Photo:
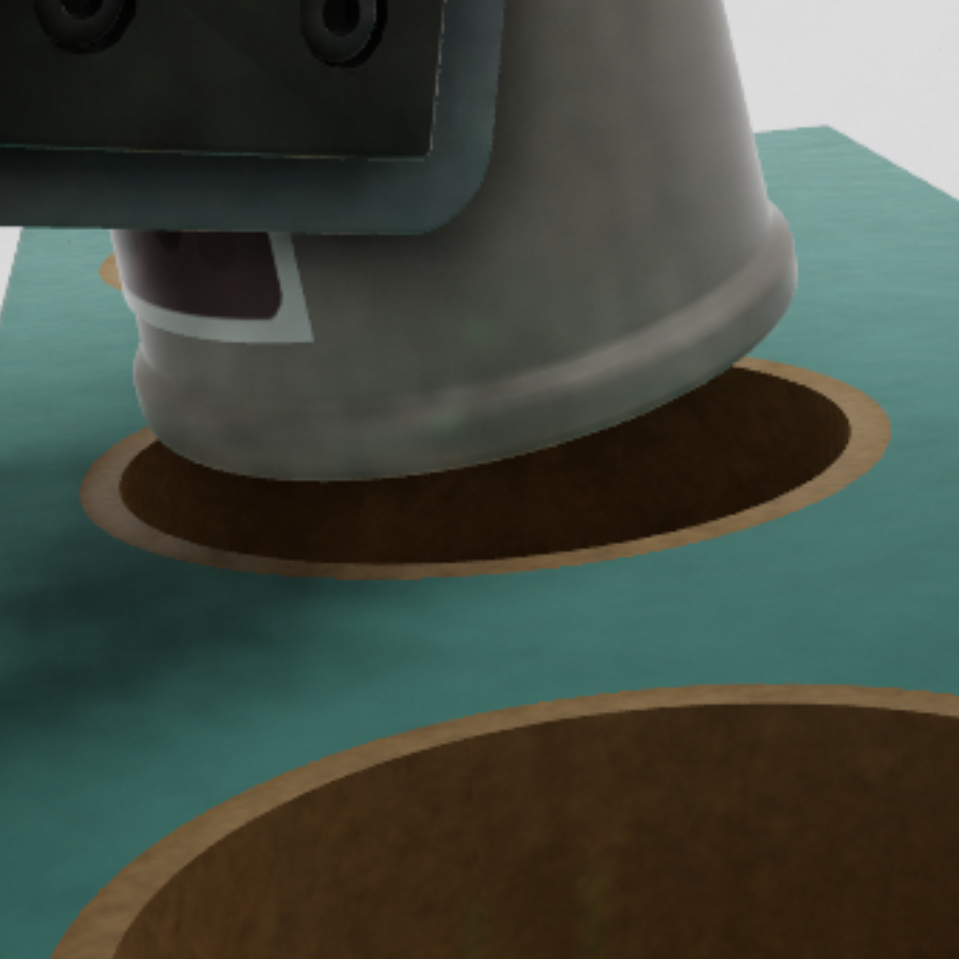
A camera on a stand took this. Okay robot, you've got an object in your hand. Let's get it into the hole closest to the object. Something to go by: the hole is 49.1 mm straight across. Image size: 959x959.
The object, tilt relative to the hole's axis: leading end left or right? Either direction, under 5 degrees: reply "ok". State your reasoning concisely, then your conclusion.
Leading end at [469, 344]
10 mm back along its center line: [439, 200]
If it were straight, that would be at [456, 194]
The difference has a component of 18.1 px left
At about 15.41 px/mm, that's 18.1 / 15.41 = 1.2 mm
Its rear end leans asin(1.2 / 10) = 7° that way, so its leading end points right
Final answer: right
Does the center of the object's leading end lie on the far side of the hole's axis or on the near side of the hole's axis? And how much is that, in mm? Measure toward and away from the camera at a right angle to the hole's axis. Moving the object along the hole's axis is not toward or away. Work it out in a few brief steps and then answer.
Leading end at [469, 344], hole at [482, 446]
Gap along the axis ≈ 6.9 mm
Pushed straight in, it lands at [477, 444]
Its miss has a component of 1.8 px to the far side
Scale that way ≈ 4.02 px/mm
Offset = 1.8 / 4.02 = 0.4 mm
Final answer: far side, 0.4 mm
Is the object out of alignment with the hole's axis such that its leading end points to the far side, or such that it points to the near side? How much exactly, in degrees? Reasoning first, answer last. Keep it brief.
If it were straight, the object would be seen about 77° from end-on
It's seen about 70° from end-on
Its rear end leans 77 - 70 = 7° to the near side, so its leading end points to the far side
Final answer: far side, 7 degrees
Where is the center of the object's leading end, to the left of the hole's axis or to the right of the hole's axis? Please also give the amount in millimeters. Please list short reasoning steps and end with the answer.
Leading end at [469, 344], hole at [482, 446]
Gap along the axis ≈ 6.9 mm
Pushed straight in, it lands at [477, 444]
Its miss has a component of 5.1 px left
Scale that way ≈ 14.84 px/mm
Offset = 5.1 / 14.84 = 0.3 mm
Final answer: left, 0.3 mm
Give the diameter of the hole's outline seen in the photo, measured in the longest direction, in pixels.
734 px
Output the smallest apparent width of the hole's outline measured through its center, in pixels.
200 px
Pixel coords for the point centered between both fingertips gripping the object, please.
[302, 25]
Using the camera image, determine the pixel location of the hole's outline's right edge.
[847, 415]
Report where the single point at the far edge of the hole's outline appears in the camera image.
[475, 359]
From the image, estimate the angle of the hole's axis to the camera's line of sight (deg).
74 degrees
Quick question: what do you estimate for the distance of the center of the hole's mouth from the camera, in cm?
17.2 cm
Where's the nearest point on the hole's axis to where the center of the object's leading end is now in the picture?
[474, 345]
